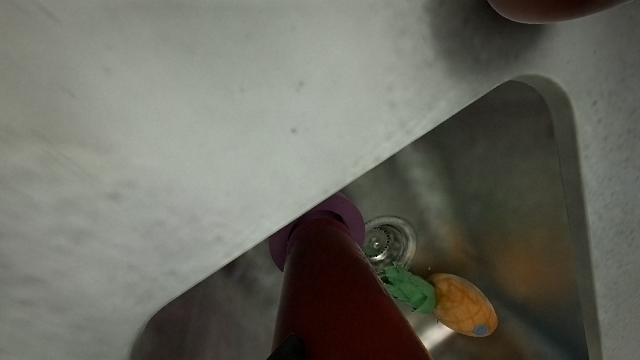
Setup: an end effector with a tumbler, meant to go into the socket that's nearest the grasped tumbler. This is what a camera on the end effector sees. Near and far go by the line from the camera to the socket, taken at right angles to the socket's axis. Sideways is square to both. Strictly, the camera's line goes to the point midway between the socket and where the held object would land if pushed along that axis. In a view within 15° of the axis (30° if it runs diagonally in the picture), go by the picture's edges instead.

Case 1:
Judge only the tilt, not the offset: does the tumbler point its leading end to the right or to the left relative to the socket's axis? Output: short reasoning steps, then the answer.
Leading end at [320, 245]
50 mm back along its center line: [328, 281]
If it were straight, that would be at [333, 278]
The difference has a component of 6.6 px to the left
At about 1.21 px/mm, that's 6.6 / 1.21 = 5.5 mm
Its rear end leans asin(5.5 / 50) = 6° that way, so its leading end points to the right
So: Right
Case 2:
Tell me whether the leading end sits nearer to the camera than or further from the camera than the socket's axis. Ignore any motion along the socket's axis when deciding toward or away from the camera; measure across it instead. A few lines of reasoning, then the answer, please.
Leading end at [320, 245], socket at [319, 239]
Gap along the axis ≈ 17.0 mm
Pushed straight in, it lands at [317, 237]
Its miss has a component of 2.8 px nearer to the camera
Scale that way ≈ 0.76 px/mm
Offset = 2.8 / 0.76 = 3.7 mm
So: Nearer
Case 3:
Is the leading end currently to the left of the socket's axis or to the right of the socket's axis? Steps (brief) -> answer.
Leading end at [320, 245], socket at [319, 239]
Gap along the axis ≈ 17.0 mm
Pushed straight in, it lands at [317, 237]
Its miss has a component of 1.8 px to the left
Scale that way ≈ 0.87 px/mm
Offset = 1.8 / 0.87 = 2.1 mm
So: Left
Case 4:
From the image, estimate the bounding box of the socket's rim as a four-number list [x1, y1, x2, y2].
[287, 209, 349, 267]
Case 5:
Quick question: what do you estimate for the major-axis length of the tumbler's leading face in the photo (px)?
64 px
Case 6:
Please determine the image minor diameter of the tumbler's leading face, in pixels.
55 px
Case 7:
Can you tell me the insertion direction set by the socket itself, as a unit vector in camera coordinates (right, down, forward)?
[-0.22, -0.23, 0.95]
